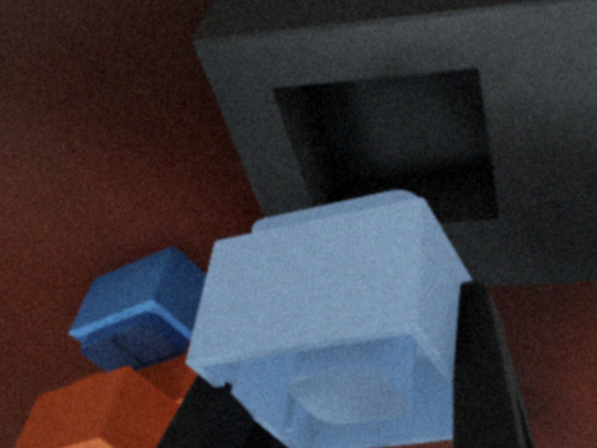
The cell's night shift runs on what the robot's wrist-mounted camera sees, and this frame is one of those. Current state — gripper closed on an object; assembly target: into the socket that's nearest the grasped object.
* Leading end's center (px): [363, 253]
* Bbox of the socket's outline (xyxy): [271, 67, 499, 230]
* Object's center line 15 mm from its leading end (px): [355, 341]
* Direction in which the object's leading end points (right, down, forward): [0.05, -0.77, 0.64]
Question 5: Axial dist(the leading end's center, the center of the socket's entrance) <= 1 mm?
No
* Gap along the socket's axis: 0.0239 m
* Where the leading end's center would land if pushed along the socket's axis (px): [380, 152]
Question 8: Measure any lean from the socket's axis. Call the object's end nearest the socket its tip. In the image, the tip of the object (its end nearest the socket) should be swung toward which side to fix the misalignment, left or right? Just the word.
right
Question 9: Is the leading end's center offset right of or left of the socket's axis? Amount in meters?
Left, 0.0021 m
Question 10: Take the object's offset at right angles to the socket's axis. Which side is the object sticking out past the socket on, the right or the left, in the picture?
left
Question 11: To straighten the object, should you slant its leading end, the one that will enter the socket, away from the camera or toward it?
away
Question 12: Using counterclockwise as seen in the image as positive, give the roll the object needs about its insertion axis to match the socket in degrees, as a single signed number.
-11
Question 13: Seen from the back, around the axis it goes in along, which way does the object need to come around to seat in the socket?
Clockwise
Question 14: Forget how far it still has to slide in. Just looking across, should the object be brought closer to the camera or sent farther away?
farther away
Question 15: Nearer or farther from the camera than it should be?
nearer
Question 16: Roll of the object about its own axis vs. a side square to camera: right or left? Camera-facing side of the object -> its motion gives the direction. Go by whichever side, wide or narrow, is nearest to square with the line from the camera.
Left
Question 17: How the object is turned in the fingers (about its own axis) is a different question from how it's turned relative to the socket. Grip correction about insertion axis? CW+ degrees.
+7°
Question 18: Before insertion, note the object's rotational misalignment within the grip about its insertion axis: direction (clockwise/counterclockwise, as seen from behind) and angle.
Counterclockwise, 7°
